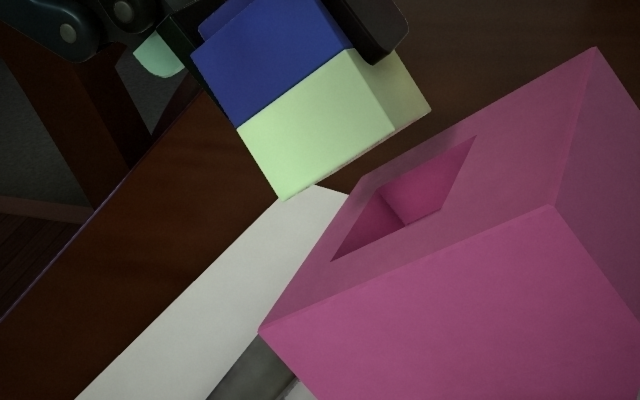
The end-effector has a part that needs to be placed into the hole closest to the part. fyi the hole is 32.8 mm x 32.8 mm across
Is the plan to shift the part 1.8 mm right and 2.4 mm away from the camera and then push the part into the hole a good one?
Not yet. That move goes the wrong way. Tilt the part's back end 6° left and 13° toward the camera, pivoting on its leading end. Twist it 12° clockwise, as seen from its back end. Shift the part 1.8 mm right and 2.4 mm toward the camera. Then push it straight in.
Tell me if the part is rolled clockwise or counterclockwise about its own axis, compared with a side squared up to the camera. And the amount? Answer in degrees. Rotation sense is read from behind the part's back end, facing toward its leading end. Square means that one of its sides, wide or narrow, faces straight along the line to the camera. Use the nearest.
Clockwise, 22°
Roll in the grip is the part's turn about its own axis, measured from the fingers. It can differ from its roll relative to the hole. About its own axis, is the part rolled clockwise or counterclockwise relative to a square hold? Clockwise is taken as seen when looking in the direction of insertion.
Counterclockwise
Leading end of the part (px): [360, 154]
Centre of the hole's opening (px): [404, 197]
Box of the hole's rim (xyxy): [329, 134, 477, 262]
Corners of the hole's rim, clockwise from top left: [376, 188], [477, 134], [440, 210], [329, 262]
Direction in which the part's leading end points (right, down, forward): [0.53, 0.85, 0.01]
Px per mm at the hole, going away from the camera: 1.2
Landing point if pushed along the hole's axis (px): [396, 200]
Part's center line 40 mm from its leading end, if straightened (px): [250, 16]
